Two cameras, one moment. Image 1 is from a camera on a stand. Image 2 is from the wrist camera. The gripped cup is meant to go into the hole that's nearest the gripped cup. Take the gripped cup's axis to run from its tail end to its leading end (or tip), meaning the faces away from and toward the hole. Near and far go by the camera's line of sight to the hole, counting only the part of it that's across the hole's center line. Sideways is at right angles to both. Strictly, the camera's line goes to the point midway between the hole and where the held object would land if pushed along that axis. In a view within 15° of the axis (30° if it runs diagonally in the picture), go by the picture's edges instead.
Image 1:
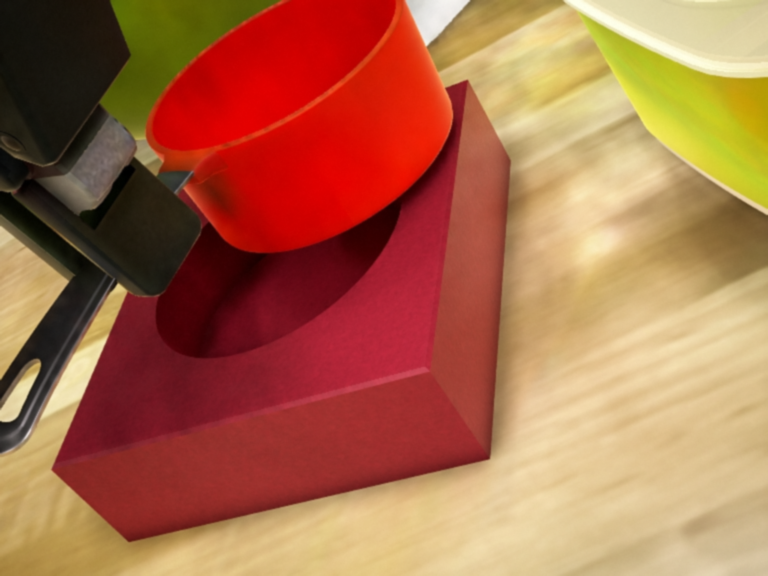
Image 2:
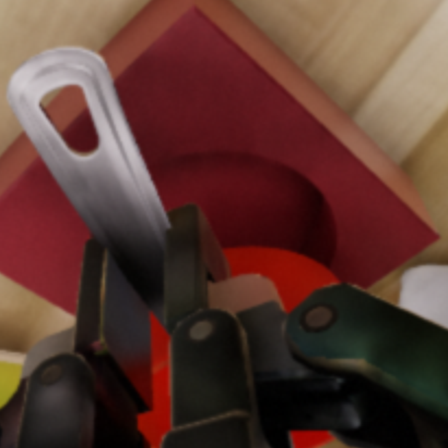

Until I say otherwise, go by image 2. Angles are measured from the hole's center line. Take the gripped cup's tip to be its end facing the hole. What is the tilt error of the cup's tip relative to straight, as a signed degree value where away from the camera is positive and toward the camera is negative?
-2°
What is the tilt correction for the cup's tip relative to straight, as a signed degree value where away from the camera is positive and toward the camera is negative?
+2°
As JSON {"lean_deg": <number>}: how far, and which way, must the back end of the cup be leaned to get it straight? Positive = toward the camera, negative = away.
{"lean_deg": 2}
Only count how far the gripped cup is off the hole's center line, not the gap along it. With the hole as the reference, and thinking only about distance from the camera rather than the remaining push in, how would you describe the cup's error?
Further from the camera than the target
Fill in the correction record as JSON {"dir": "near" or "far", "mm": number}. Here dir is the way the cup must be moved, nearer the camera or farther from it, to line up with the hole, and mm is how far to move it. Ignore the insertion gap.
{"dir": "near", "mm": 29}
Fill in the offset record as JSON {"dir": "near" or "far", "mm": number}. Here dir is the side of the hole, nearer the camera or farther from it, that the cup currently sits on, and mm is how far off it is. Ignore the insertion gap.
{"dir": "far", "mm": 29}
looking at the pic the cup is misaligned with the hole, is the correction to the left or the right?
to the left
